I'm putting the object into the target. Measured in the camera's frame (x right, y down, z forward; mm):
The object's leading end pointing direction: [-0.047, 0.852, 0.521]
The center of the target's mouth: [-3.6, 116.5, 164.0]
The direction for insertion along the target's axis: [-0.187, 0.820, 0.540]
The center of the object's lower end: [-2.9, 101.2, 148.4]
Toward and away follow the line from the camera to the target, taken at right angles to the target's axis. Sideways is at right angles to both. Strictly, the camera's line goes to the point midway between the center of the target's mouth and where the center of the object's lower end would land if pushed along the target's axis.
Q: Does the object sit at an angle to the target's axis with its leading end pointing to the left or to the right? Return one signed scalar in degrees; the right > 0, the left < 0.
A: +8
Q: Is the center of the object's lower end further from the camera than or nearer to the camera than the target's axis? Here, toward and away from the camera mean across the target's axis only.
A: Nearer
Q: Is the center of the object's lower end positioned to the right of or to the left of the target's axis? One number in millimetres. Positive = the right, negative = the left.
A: -1.2
